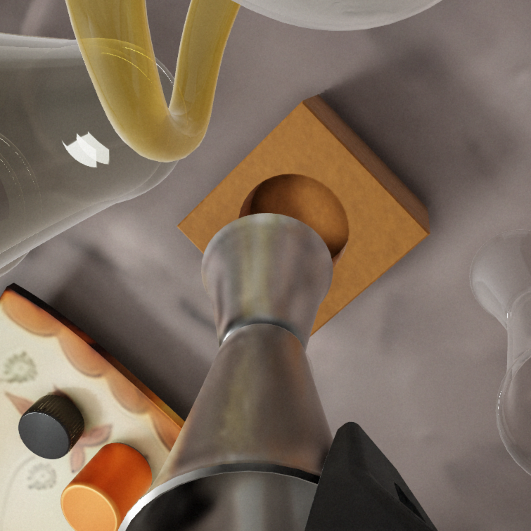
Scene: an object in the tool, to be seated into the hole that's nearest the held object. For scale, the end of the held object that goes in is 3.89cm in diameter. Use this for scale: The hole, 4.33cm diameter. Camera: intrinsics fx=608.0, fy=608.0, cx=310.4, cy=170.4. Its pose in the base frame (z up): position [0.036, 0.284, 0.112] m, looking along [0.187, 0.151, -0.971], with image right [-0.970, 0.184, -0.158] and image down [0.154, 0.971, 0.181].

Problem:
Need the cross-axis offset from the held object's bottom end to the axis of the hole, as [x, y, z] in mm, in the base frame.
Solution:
[3.1, 2.0, 0.0]
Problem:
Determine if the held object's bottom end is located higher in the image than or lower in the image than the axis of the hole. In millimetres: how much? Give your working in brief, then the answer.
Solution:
Leading end at (267, 270), hole at (292, 229)
Gap along the axis ≈ 53.8 mm
Pushed straight in, it lands at (299, 223)
Its miss has a component of 6.3 px up in the image
Scale that way ≈ 2.52 px/mm
Offset = 6.3 / 2.52 = 2.5 mm
So: higher, 2.5 mm
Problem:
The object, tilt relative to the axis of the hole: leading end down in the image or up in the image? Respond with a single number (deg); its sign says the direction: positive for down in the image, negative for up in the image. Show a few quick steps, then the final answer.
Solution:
Leading end at (267, 270)
50 mm back along its center line: (259, 391)
If it were straight, that would be at (215, 348)
The difference has a component of 44.2 px down in the image
At about 4.2 px/mm, that's 44.2 / 4.2 = 10.5 mm
Its tail end leans asin(10.5 / 50) = 12° that way, so its leading end points up in the image
So: -12
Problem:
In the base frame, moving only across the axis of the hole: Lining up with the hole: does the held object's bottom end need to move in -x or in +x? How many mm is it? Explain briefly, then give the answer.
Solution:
Move right ≈ -2.7 mm, along [-0.98, 0.19, 0.00]
Move down in the image ≈ 2.5 mm, along [0.19, 0.98, 0.00]
x: -2.7 × -0.98 + 2.5 × 0.19 = 3.1 mm
So: +x, 3.1 mm
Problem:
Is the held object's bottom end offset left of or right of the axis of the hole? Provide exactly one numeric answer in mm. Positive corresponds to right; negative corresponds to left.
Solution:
2.7
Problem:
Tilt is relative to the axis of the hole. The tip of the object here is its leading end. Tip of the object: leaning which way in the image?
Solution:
Left
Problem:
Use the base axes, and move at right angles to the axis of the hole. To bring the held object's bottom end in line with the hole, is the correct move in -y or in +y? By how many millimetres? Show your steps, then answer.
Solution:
Move right ≈ -2.7 mm, along [-0.98, 0.19, 0.00]
Move down in the image ≈ 2.5 mm, along [0.19, 0.98, 0.00]
y: -2.7 × 0.19 + 2.5 × 0.98 = 1.9 mm
So: +y, 1.9 mm
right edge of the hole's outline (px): (348, 231)
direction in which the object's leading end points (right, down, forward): [-0.03, -0.39, 0.92]
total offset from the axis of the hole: 3.7 mm
